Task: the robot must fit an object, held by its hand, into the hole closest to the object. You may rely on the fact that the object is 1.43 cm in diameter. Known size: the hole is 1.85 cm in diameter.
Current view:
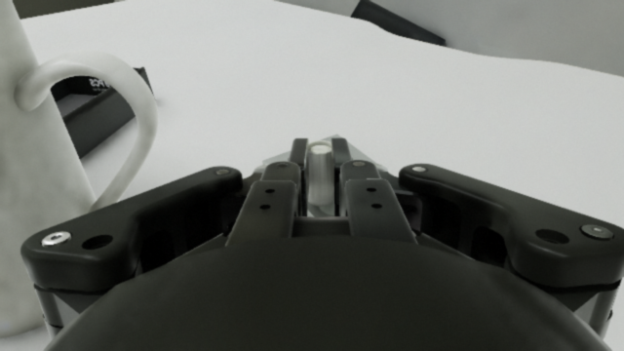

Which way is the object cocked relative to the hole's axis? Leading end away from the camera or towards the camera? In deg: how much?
towards, 6°

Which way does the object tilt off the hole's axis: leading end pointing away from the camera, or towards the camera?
towards

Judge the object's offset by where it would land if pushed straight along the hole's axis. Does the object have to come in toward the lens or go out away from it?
in

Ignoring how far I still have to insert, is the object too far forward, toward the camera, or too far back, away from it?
It's too far back.

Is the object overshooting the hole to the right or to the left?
left

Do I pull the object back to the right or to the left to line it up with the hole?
right
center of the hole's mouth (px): (336, 202)
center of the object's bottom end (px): (321, 198)
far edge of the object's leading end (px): (322, 189)
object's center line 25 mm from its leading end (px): (320, 152)
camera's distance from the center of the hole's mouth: 17.7 cm

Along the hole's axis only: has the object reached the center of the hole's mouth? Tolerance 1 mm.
yes
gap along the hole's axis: 0.001 m
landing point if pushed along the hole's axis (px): (321, 199)
